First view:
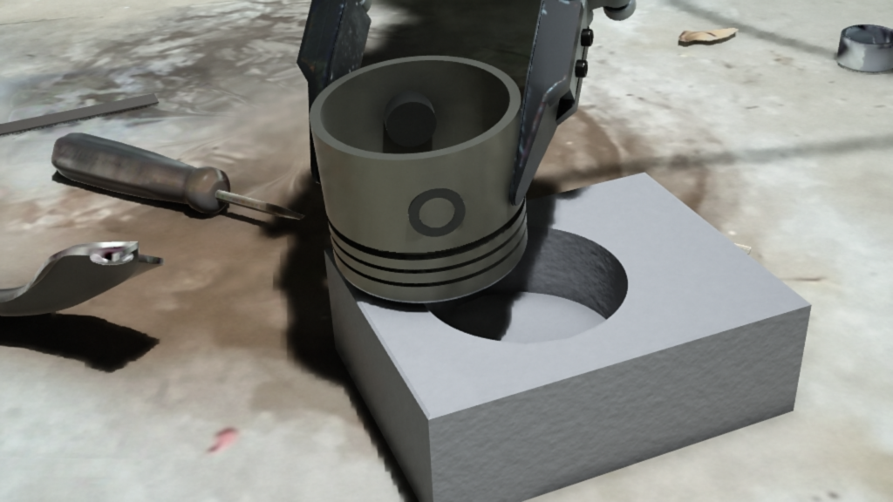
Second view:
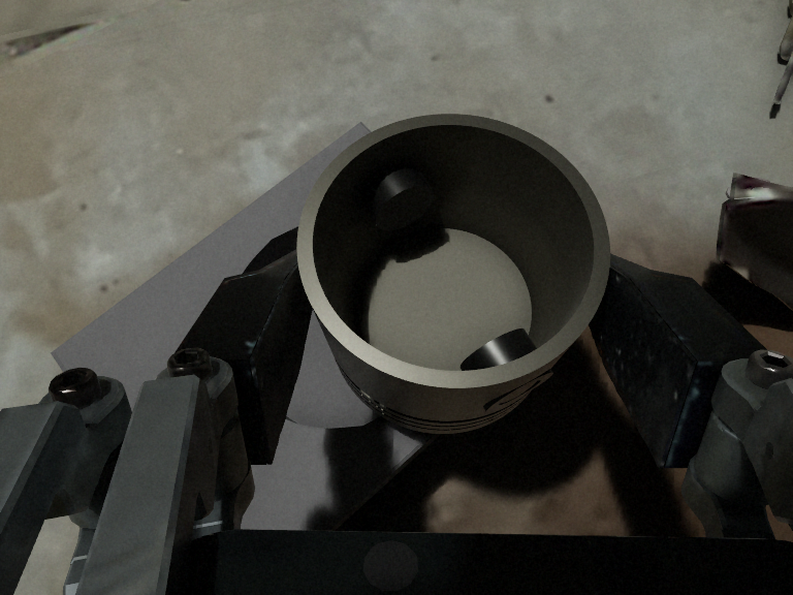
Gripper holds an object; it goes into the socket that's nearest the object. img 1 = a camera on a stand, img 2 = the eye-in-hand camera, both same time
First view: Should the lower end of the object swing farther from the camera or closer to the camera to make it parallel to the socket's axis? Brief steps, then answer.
If it were straight, the object would be seen about 59° from end-on
It's seen about 54° from end-on
Its top leans 59 - 54 = 5° closer to the camera, so its lower end points farther from the camera
So: Closer

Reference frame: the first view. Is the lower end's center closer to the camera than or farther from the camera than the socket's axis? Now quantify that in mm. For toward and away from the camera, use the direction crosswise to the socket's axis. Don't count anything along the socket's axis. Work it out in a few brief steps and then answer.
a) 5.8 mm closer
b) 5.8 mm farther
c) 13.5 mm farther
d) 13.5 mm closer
The first view: lower end at (430, 243), socket at (522, 279)
The second view: lower end at (439, 324), socket at (333, 317)
Let g be the gap along the axis, d the offset away from the first view's camera, and s the offset to the right in the first view
s ≈ -28.2 mm
In the first view it looks 11.6 mm out along the axis: 0.83 g + 0.55 d + 0.03 s = 11.6
In the second view it looks -16.0 mm out along the axis: 0.32 g - 0.93 d + 0.19 s = -16.0
Solving: g = 6.0 mm, d = 13.5 mm
So: c

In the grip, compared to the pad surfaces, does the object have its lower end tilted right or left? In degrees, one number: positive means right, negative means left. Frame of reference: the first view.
0

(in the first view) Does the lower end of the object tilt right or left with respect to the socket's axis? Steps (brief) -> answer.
Lower end at (430, 243)
50 mm back along its center line: (414, 103)
If it were straight, that would be at (422, 97)
The difference has a component of 7.6 px left
At about 3.44 px/mm, that's 7.6 / 3.44 = 2.2 mm
Its top leans asin(2.2 / 50) = 3° that way, so its lower end points right
So: Right
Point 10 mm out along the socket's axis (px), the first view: (522, 252)
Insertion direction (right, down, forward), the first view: [0.04, 0.85, 0.53]
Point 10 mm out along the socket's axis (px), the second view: (328, 307)
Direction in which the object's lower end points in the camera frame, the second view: [0.02, 0.40, 0.92]
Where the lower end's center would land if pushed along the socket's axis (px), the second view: (438, 329)
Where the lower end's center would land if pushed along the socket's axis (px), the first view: (431, 258)

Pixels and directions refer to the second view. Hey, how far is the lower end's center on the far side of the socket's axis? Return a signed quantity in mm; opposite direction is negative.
-10.8

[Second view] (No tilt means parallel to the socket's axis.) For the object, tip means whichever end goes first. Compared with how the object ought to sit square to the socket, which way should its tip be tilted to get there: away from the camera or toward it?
Away from the camera

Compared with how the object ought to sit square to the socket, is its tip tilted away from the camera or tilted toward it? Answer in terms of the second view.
Toward it
